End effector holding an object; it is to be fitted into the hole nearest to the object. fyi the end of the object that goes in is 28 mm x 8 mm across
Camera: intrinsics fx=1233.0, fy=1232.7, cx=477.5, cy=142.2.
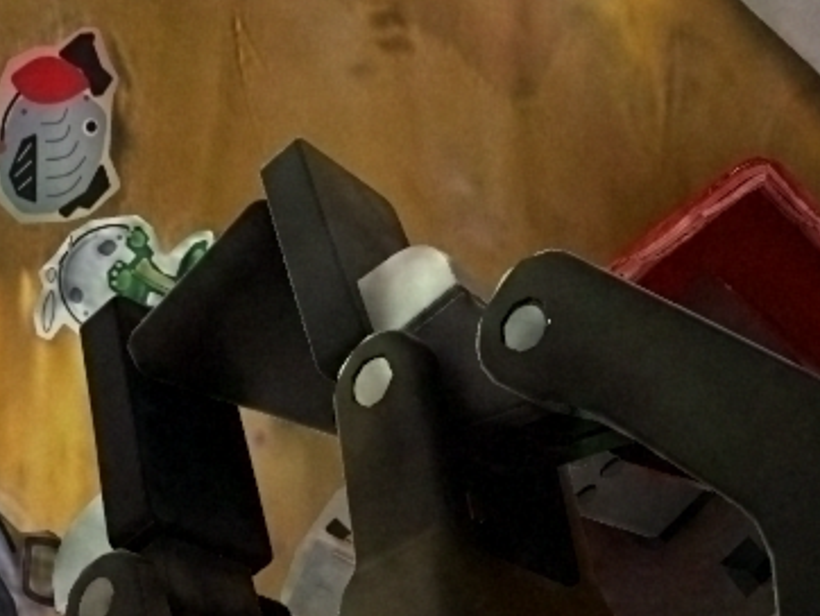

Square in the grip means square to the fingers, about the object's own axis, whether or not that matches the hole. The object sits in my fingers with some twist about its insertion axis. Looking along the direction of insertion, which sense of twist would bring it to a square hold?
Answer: Clockwise
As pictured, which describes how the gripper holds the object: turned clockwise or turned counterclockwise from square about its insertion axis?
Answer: It's held turned counterclockwise from square.
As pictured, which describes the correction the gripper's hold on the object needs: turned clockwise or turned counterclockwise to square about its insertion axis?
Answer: It needs to be turned clockwise.
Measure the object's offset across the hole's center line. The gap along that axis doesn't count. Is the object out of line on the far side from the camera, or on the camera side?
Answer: On the camera side, 3 mm.
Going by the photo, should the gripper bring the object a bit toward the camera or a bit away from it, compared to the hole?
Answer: A bit away from the camera, 3 mm.
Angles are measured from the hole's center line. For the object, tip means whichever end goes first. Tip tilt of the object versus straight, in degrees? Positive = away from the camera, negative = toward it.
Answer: -3°
